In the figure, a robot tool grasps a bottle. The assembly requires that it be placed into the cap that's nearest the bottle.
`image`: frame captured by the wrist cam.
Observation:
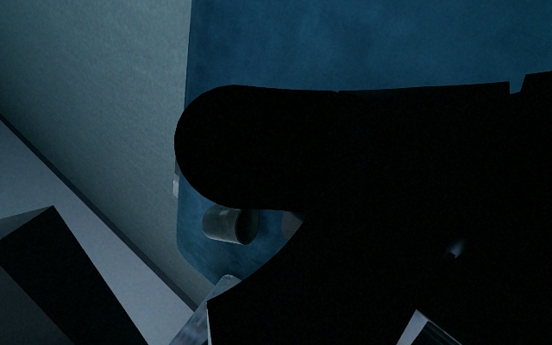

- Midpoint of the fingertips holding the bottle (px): [489, 245]
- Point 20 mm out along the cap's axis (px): [272, 226]
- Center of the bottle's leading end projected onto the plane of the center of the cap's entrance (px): [249, 217]
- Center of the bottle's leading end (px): [289, 220]
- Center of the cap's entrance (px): [248, 224]
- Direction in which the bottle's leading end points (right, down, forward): [-0.86, -0.06, 0.51]
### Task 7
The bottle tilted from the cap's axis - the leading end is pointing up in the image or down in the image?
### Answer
Up
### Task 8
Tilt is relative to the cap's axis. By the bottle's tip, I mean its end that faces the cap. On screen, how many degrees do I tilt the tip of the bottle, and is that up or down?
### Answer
7.3°, down
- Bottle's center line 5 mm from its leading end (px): [297, 222]
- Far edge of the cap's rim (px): [258, 224]
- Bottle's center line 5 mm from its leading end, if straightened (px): [297, 221]
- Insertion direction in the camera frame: [-0.87, 0.07, 0.49]
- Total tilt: 7.4°
